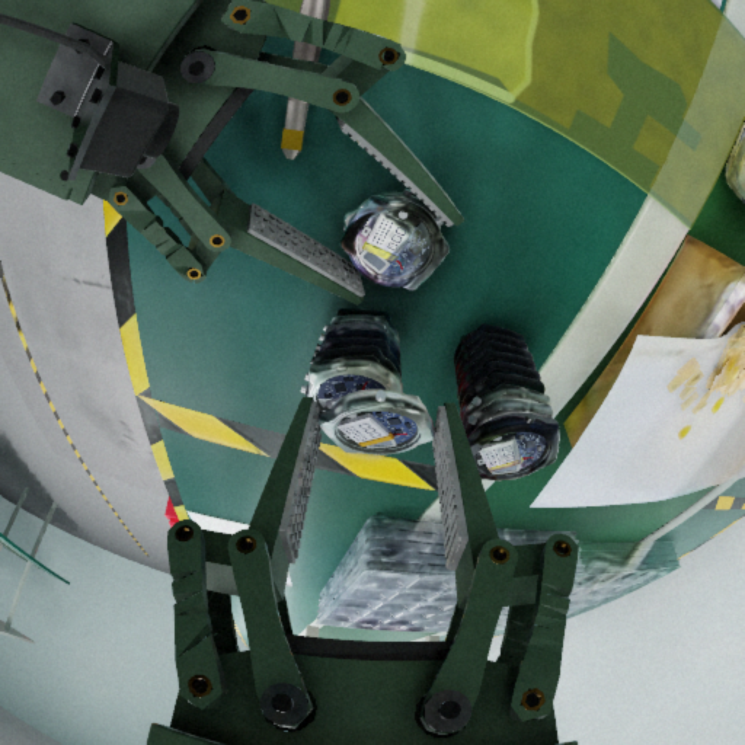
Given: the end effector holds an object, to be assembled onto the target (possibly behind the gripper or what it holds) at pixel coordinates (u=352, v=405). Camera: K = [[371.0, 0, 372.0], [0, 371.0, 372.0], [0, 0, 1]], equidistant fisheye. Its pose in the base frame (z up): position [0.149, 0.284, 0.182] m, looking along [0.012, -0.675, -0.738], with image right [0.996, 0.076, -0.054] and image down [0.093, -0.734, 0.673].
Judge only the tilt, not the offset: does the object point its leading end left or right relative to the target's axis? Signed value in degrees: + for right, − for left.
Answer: -2

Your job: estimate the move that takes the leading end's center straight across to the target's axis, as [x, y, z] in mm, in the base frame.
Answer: [-11.9, -0.5, 0.0]

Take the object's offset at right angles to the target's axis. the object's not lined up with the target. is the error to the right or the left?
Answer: to the right

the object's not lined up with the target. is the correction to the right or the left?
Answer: to the left

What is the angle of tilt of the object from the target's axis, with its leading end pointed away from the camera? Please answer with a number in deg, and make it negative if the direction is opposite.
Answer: -9

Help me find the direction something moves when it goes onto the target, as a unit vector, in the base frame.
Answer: [0.00, 0.00, -1.00]
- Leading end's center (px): [378, 415]
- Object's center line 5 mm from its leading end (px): [378, 425]
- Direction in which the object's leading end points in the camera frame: [0.04, -0.78, 0.62]
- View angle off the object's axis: 58 degrees
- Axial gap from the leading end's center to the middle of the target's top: 5 mm
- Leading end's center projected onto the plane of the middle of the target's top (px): [378, 406]
